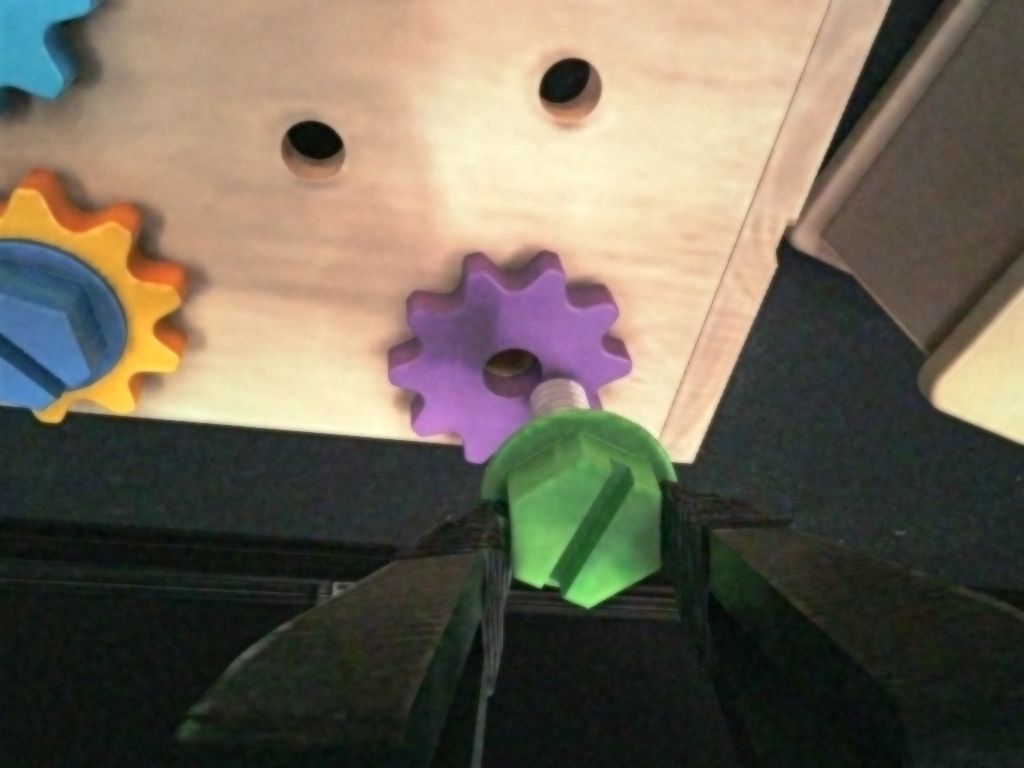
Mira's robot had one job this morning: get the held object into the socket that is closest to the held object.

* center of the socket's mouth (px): [512, 374]
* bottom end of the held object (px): [560, 398]
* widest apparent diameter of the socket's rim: 60 px
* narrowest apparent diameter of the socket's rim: 48 px
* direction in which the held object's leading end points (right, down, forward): [-0.03, -0.36, 0.93]
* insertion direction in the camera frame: [-0.12, -0.58, 0.80]
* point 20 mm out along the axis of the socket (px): [524, 430]
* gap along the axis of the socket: 2 mm
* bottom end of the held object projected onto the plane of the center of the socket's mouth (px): [558, 392]
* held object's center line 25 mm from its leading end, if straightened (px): [581, 473]
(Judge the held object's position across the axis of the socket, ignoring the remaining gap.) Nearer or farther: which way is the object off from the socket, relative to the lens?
Farther
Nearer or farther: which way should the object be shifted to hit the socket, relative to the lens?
Nearer
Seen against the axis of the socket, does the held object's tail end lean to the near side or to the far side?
near side
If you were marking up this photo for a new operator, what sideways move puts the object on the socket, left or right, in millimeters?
Left, 9 mm
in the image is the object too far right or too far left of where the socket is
too far right
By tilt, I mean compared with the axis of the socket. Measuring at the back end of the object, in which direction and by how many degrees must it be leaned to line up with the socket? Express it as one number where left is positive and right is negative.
-1.9°
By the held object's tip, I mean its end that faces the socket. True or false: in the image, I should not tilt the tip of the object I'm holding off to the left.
False
